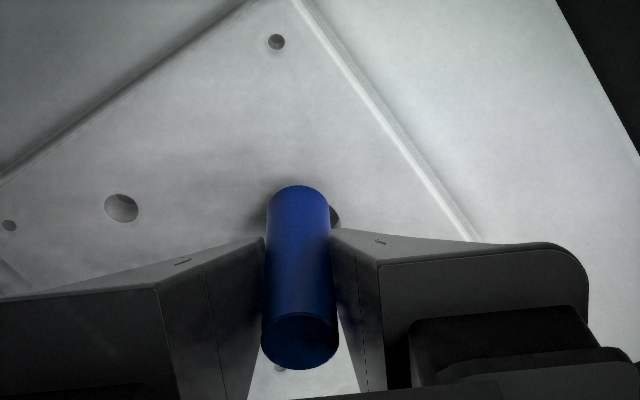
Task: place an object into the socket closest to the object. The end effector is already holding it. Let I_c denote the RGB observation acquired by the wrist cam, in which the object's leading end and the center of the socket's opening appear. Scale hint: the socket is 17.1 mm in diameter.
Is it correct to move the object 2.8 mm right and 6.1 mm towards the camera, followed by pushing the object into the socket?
No. That move goes the wrong way. Tilt the object's tail end 4 deg left, pivoting on its leading end. Move the object 2.8 mm right and 6.1 mm away from the camera. Then push it straight in.

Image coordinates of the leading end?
[298, 210]

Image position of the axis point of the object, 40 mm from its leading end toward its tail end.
[299, 313]

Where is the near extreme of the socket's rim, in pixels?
[310, 198]

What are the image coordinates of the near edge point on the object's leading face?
[300, 184]

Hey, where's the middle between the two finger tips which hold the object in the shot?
[304, 247]

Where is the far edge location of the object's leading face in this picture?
[296, 235]

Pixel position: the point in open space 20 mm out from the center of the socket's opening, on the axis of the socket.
[304, 272]

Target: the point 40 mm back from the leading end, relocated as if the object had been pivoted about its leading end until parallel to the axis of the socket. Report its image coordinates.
[288, 312]

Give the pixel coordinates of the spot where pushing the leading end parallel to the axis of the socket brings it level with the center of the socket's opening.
[298, 205]
